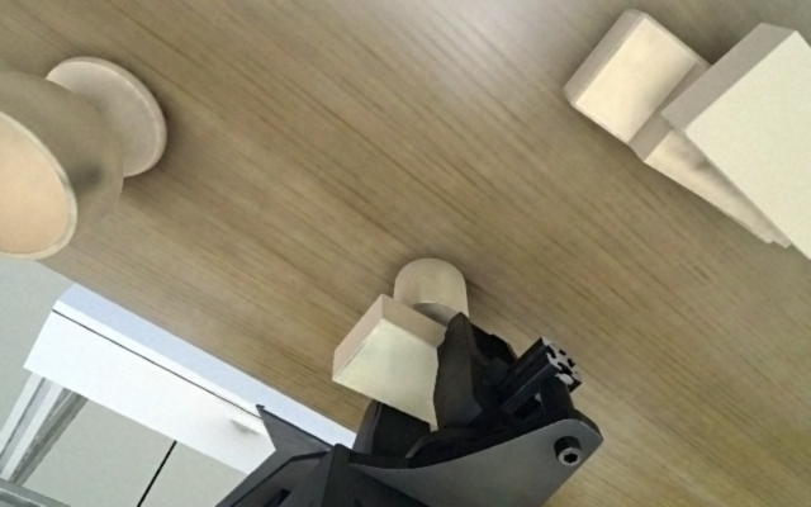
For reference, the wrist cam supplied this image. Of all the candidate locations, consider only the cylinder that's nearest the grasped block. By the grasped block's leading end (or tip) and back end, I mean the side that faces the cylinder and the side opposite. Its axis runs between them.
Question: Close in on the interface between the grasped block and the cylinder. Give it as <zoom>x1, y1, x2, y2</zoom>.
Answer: <zoom>310, 200, 580, 470</zoom>
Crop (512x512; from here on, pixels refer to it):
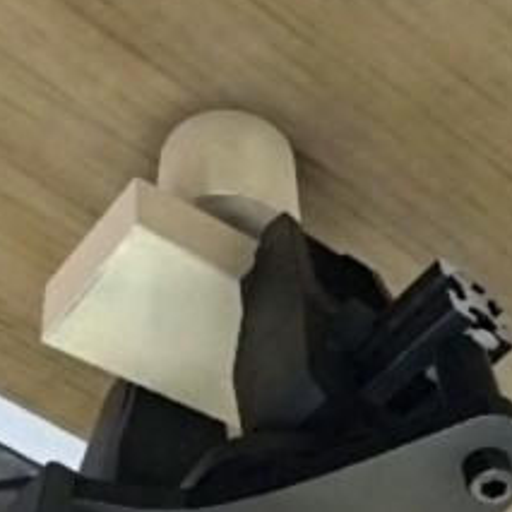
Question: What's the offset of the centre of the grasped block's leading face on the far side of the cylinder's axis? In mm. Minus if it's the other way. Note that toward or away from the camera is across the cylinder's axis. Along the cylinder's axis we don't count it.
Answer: 5.5
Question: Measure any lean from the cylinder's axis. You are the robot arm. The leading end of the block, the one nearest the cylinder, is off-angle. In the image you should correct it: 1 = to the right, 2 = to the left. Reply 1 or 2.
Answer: 1
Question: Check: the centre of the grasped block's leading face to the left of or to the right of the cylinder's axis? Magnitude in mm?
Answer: 0.2 mm left
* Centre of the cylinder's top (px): (226, 254)
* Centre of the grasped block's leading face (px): (224, 300)
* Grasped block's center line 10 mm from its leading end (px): (230, 338)
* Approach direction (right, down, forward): [0.05, -0.53, 0.85]
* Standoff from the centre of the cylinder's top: 6.8 mm
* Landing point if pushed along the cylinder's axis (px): (225, 275)
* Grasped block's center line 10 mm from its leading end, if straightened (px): (224, 339)
